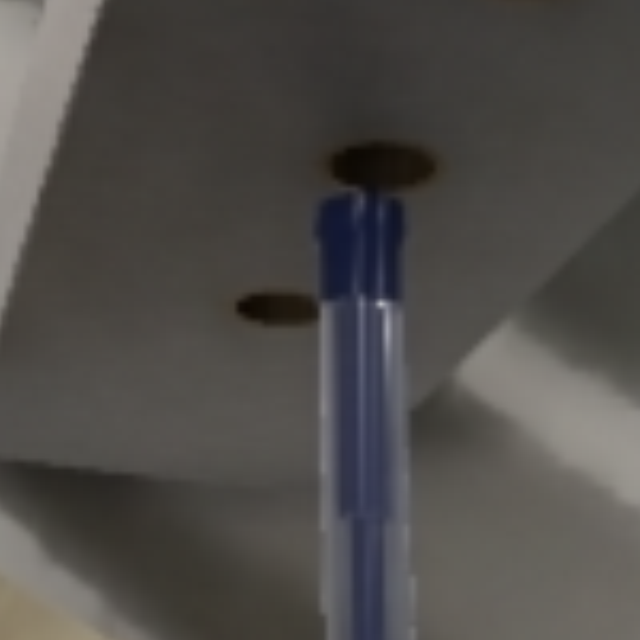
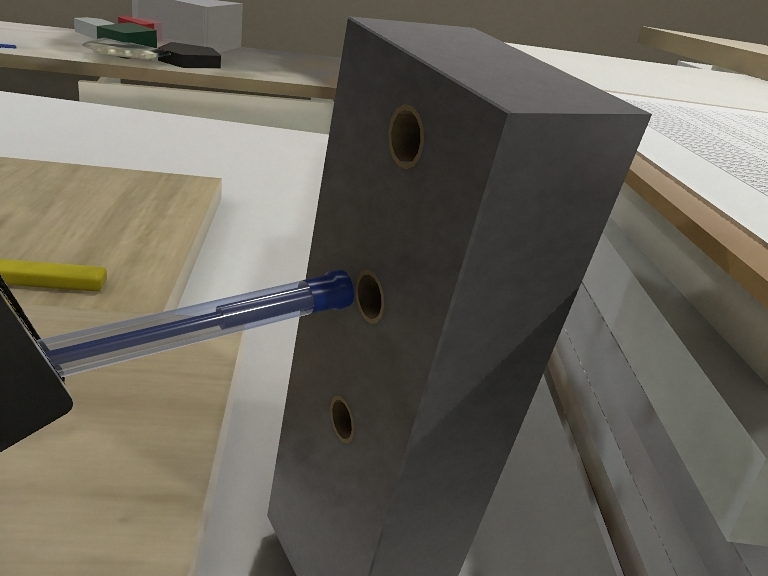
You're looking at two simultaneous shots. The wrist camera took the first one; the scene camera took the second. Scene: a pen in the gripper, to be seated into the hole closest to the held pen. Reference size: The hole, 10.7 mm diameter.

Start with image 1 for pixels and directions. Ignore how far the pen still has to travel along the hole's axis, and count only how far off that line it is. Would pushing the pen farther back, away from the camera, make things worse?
No
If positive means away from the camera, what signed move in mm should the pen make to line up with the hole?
+2.3 mm
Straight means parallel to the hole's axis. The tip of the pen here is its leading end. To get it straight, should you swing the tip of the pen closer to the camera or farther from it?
farther
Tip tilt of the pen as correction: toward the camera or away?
As correction, the tip should be tilted 4° away from the camera.
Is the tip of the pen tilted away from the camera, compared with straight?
No
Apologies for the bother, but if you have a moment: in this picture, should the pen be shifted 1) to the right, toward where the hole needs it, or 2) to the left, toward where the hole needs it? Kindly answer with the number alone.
1
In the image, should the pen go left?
No
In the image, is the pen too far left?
Yes
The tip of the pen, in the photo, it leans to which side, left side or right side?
left
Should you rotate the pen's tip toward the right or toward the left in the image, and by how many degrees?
Toward the right, 2°
